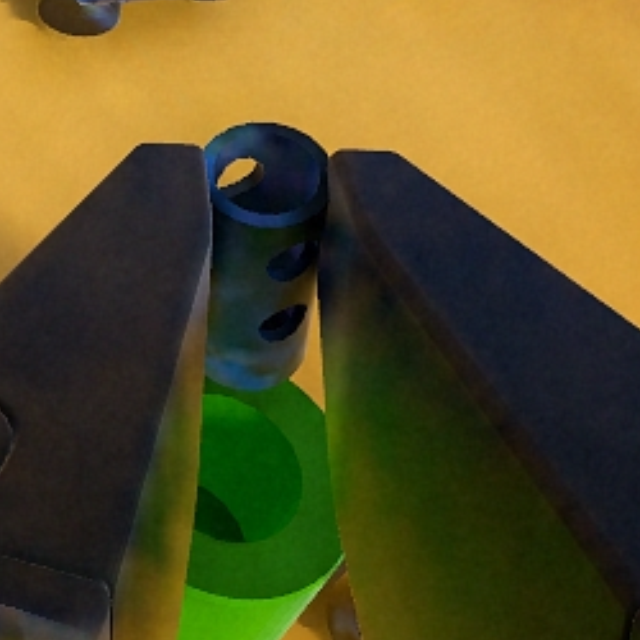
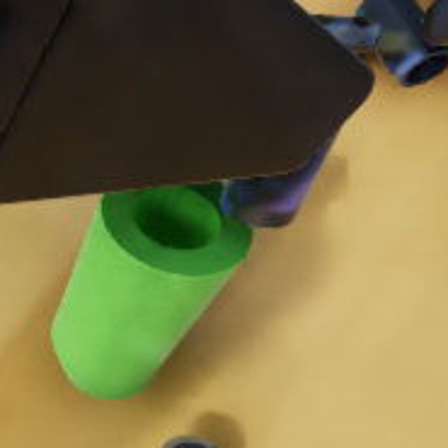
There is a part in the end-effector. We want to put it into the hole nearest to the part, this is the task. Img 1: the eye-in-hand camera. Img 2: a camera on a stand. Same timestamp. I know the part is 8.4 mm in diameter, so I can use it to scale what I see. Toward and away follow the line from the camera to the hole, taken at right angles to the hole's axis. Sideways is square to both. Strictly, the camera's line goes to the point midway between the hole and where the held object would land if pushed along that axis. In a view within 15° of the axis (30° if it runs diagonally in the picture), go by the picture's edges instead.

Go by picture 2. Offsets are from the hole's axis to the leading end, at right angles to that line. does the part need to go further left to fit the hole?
yes
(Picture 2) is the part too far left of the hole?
no
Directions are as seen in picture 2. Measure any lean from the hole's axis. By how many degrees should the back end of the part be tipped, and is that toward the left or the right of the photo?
9°, toward the right.
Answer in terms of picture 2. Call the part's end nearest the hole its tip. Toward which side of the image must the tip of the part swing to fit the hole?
Left
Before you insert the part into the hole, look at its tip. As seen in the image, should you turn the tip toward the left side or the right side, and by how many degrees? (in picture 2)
The left side, 9 degrees
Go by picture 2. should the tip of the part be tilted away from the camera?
yes
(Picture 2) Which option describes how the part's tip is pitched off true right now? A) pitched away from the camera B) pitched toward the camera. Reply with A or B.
B
